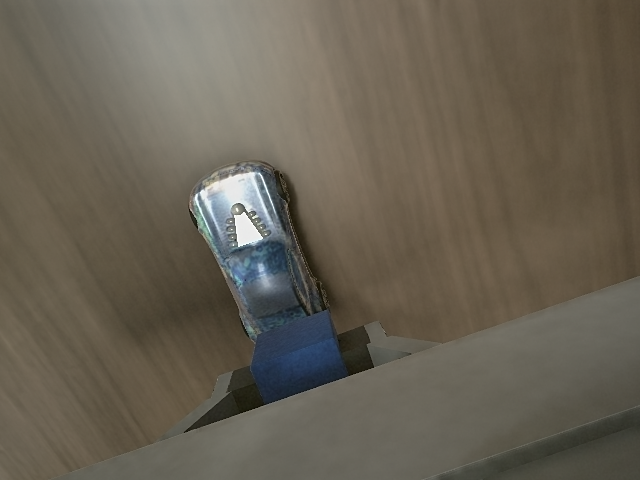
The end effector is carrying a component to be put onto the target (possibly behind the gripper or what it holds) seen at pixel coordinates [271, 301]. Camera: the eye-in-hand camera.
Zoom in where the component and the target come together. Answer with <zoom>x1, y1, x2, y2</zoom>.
<zoom>190, 170, 410, 390</zoom>
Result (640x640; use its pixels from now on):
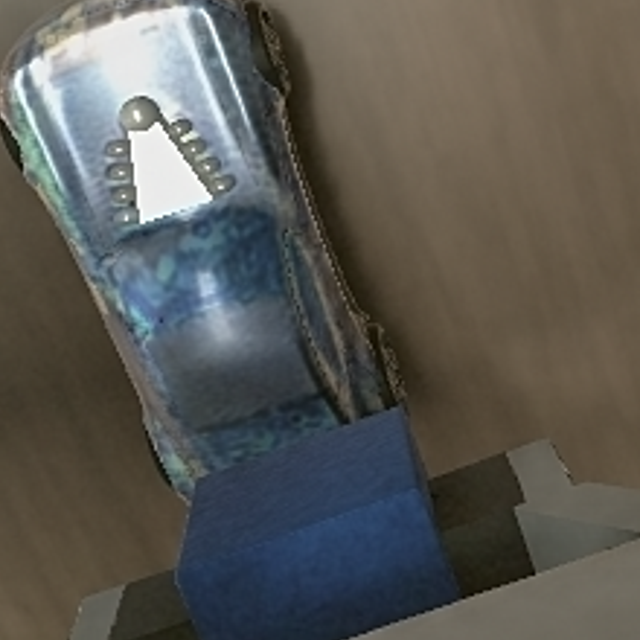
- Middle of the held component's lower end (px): [335, 538]
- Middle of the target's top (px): [236, 381]
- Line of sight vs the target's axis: 30.7°
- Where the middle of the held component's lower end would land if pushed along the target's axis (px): [332, 461]
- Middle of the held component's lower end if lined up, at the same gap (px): [229, 452]
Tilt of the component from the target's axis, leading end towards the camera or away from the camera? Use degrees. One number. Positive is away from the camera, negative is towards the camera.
13.0
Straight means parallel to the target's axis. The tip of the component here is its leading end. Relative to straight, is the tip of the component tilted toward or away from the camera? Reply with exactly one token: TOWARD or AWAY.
AWAY
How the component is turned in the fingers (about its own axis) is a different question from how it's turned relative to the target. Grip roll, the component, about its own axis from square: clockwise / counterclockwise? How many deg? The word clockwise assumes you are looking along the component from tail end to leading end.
0.6° counterclockwise
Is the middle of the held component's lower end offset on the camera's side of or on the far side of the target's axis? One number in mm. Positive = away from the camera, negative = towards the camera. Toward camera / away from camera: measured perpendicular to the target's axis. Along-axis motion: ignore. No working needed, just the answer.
11.3
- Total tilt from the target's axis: 13.0°
